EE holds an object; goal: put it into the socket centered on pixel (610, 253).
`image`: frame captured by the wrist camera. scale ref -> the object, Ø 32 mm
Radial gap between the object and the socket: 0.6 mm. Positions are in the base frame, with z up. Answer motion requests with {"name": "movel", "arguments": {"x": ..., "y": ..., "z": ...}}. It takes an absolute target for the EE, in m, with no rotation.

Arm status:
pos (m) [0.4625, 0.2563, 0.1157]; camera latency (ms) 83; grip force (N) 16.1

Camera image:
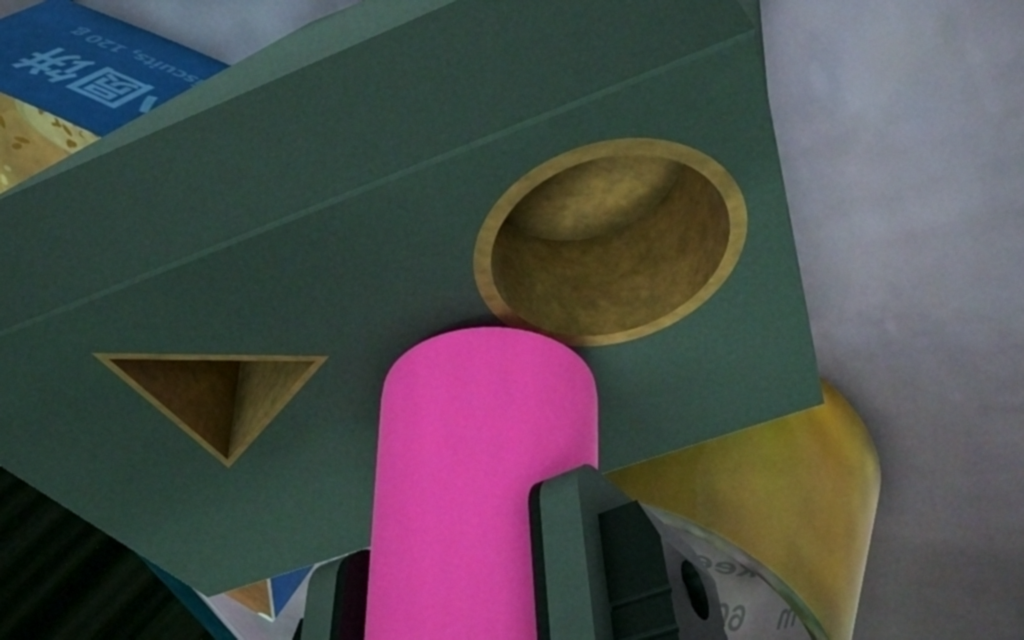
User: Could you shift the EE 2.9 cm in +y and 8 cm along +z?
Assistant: {"name": "movel", "arguments": {"x": 0.4625, "y": 0.2853, "z": 0.1957}}
